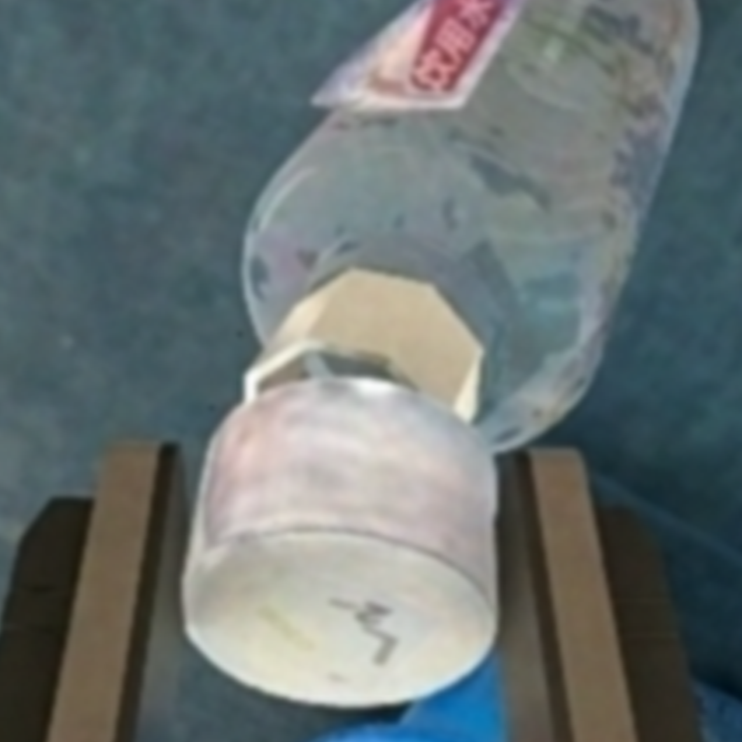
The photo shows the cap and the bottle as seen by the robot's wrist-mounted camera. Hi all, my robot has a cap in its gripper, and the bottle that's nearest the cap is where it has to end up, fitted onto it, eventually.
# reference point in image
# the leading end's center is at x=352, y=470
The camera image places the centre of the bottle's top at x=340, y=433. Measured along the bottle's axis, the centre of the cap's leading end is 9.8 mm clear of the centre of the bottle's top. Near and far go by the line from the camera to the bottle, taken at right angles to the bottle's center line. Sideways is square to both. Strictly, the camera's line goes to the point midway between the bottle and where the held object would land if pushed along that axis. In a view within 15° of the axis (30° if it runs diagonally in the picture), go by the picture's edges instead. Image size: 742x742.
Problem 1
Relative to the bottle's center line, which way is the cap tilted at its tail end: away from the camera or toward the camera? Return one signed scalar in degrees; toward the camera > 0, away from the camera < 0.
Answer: -6
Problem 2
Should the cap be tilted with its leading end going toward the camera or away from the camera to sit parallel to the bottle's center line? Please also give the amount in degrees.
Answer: Away, 6 degrees
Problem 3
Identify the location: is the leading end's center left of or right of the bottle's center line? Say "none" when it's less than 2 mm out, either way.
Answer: Right
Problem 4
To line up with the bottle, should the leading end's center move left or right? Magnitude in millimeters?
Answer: Left, 3.4 mm
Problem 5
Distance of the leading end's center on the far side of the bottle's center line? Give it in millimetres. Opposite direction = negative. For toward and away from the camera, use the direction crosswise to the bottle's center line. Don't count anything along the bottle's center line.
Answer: -4.4
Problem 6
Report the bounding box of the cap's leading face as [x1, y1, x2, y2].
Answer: [210, 370, 496, 555]
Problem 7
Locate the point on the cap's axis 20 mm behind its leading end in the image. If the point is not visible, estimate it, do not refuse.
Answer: x=337, y=618
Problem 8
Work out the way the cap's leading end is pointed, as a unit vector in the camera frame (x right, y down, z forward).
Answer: [0.05, -0.73, 0.68]
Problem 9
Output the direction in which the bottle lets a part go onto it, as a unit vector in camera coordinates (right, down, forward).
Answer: [0.29, -0.54, 0.79]
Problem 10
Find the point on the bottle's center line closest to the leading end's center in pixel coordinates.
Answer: x=313, y=480
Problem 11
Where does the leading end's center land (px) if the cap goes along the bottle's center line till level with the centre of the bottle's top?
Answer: x=378, y=422
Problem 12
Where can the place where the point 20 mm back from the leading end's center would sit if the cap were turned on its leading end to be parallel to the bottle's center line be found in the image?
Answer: x=290, y=584
